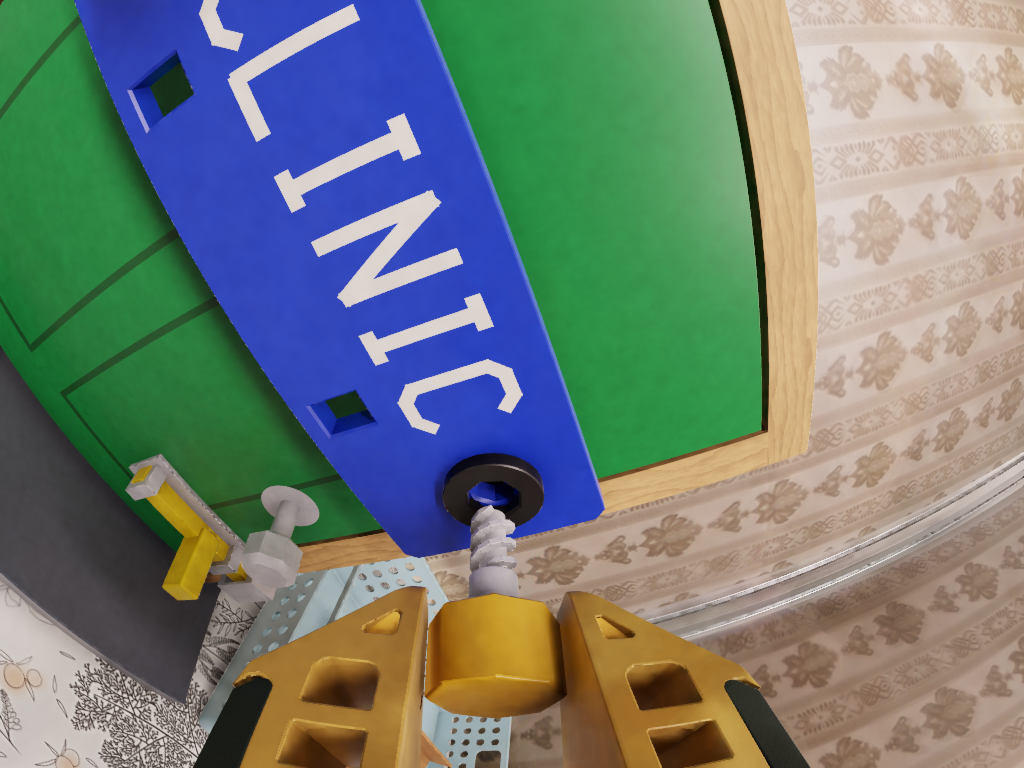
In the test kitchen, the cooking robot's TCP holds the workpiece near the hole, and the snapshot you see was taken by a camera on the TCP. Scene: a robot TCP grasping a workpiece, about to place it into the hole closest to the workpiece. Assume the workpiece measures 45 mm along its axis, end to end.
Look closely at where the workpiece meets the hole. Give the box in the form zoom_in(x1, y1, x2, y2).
zoom_in(380, 470, 590, 680)
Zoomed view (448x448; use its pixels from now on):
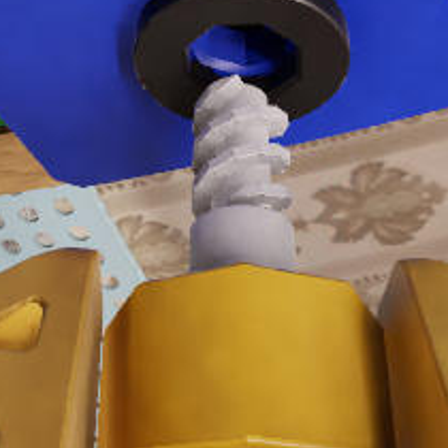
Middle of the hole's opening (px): [242, 65]
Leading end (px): [239, 99]
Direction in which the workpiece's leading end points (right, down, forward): [-0.04, -0.58, 0.82]
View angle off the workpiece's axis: 51°
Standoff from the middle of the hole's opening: 3 mm
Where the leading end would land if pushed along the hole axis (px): [240, 80]
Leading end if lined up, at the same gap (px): [242, 83]
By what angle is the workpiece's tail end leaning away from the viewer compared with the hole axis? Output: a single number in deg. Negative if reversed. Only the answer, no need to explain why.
0
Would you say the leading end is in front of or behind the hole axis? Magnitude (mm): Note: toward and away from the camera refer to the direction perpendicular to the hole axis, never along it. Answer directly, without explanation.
3 mm behind
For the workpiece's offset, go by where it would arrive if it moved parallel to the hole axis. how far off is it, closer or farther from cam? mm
farther, 3 mm
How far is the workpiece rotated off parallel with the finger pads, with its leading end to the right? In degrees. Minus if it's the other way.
0
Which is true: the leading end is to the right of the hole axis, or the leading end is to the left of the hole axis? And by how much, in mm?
0 mm
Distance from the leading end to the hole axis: 3 mm
